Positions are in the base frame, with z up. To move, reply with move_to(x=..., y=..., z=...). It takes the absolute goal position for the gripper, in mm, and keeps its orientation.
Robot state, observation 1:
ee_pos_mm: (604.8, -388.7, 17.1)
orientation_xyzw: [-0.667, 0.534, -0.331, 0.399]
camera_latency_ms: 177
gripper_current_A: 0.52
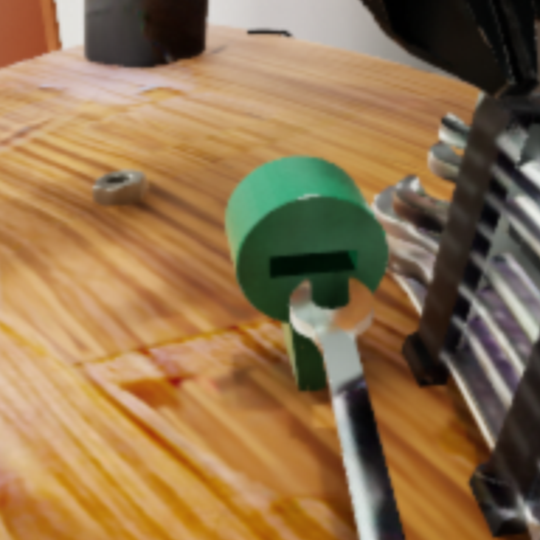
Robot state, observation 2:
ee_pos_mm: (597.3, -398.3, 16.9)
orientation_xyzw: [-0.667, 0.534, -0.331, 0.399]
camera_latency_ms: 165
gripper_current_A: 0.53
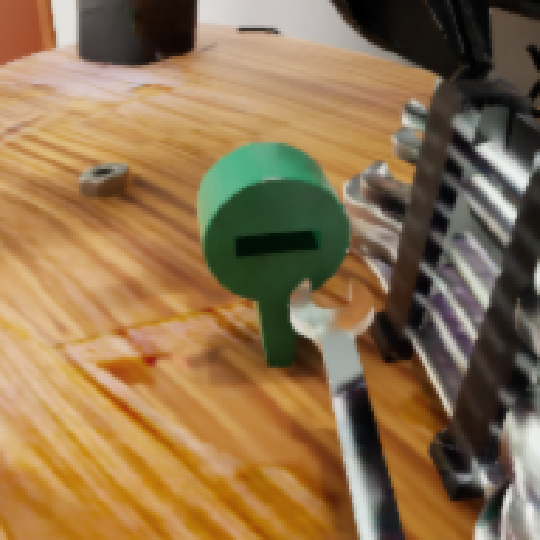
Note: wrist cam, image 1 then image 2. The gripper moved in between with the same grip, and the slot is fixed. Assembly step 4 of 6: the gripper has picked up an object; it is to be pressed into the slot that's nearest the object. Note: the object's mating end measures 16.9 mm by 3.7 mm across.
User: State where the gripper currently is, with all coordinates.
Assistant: (597.3, -398.3, 16.9)
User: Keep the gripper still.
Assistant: move_to(x=597.3, y=-398.3, z=16.9)
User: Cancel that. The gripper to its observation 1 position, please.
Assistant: move_to(x=604.8, y=-388.7, z=17.1)
